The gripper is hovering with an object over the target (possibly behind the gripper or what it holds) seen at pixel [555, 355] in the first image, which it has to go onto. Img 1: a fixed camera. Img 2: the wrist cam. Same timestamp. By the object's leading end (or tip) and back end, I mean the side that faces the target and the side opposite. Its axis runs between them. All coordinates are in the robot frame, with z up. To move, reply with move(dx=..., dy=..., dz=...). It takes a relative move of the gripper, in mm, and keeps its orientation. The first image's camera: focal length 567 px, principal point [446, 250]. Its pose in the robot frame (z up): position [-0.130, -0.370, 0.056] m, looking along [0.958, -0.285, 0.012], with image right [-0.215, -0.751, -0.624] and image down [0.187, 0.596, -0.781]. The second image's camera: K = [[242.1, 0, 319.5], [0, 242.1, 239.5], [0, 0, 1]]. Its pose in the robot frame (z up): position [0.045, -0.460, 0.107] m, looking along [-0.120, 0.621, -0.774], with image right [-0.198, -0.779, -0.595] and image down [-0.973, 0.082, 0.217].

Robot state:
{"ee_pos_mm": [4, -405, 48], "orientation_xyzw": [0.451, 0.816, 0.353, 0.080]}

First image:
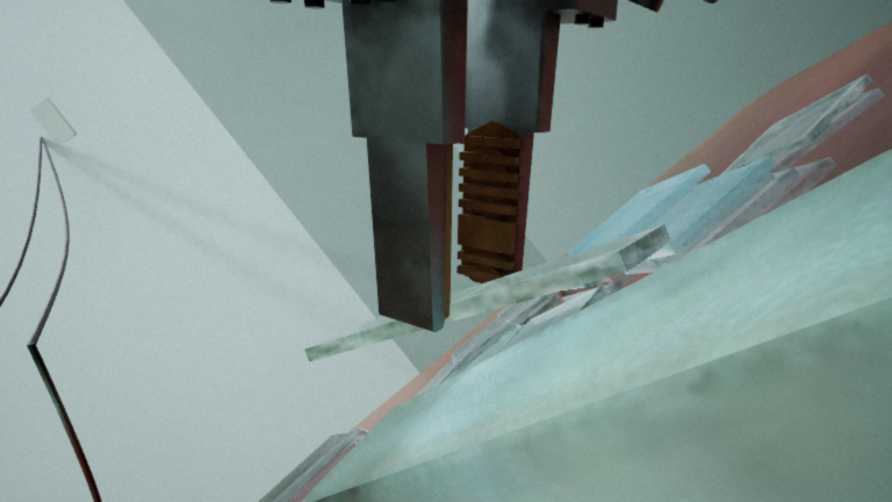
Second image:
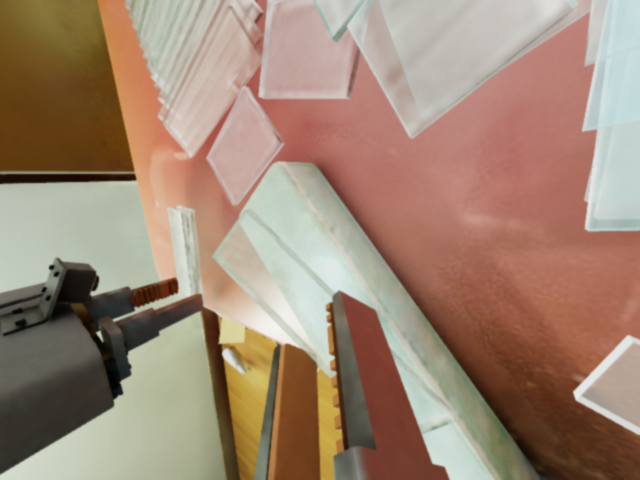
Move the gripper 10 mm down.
move(dx=0, dy=0, dz=-10)
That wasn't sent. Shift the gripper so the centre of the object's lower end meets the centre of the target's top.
move(dx=-27, dy=-2, dz=-16)
